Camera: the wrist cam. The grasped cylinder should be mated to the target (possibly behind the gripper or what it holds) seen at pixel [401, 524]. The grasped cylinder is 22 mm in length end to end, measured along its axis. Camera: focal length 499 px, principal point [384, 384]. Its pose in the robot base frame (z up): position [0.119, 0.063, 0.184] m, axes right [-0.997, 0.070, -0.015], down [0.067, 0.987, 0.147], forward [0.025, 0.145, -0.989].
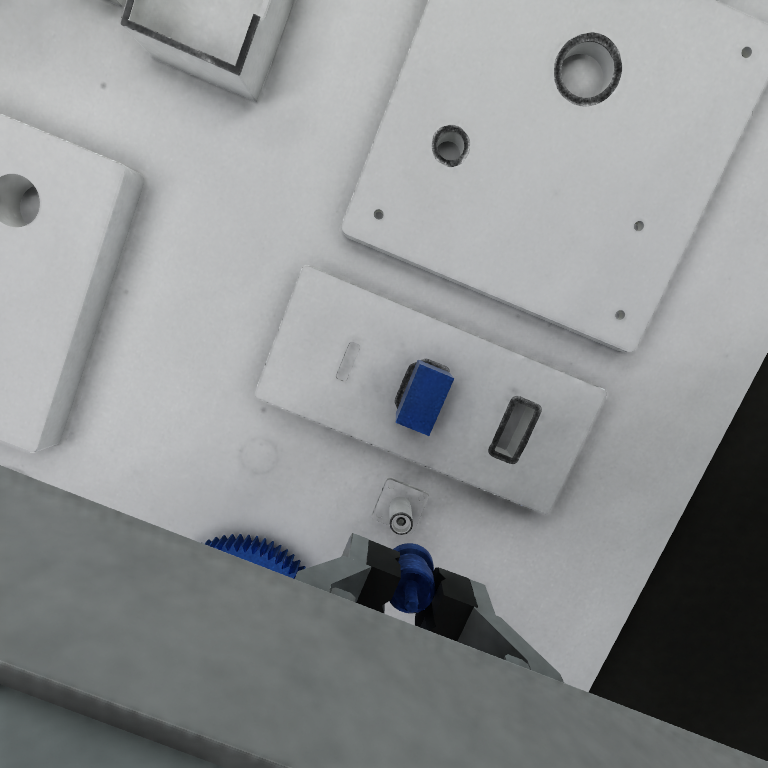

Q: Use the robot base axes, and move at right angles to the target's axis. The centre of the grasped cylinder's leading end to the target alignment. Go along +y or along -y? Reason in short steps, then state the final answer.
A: Move right ≈ -1.8 mm, along [-1.00, 0.01, 0.00]
Move farther from the camera ≈ -1.0 mm, along [0.01, 1.00, 0.00]
y: -1.8 × 0.01 + -1.0 × 1.0 = -1.0 mm
=> -y

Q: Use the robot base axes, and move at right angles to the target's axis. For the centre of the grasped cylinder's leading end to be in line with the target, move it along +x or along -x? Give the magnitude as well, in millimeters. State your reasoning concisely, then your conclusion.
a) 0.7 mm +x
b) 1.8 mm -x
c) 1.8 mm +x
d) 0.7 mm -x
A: Move right ≈ -1.8 mm, along [-1.00, 0.01, 0.00]
Move farther from the camera ≈ -1.0 mm, along [0.01, 1.00, 0.00]
x: -1.8 × -1.0 + -1.0 × 0.01 = 1.8 mm
=> c

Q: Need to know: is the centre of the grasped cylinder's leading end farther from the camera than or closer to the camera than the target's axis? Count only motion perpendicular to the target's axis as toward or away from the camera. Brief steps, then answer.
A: Leading end at [409, 564], target at [401, 524]
Gap along the axis ≈ 26.4 mm
Pushed straight on, it lands at [406, 526]
Its miss has a component of 2.7 px farther from the camera
Scale that way ≈ 2.68 px/mm
Offset = 2.7 / 2.68 = 1.0 mm
=> Farther

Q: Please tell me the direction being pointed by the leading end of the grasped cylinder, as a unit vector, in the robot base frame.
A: [0.00, 0.00, -1.00]

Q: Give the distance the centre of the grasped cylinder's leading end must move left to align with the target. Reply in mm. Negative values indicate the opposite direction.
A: 1.8

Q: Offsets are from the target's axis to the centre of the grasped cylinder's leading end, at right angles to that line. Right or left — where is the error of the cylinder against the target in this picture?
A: Right

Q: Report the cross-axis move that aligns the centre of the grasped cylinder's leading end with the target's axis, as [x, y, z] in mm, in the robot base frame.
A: [1.8, -1.0, 0.0]

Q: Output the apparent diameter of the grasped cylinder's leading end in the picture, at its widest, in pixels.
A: 48

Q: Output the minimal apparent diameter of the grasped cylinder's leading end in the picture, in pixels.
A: 44

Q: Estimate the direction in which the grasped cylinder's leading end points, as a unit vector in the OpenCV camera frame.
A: [0.01, -0.15, 0.99]

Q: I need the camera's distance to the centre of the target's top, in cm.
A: 18.3 cm

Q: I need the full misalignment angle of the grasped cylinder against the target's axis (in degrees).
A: 0
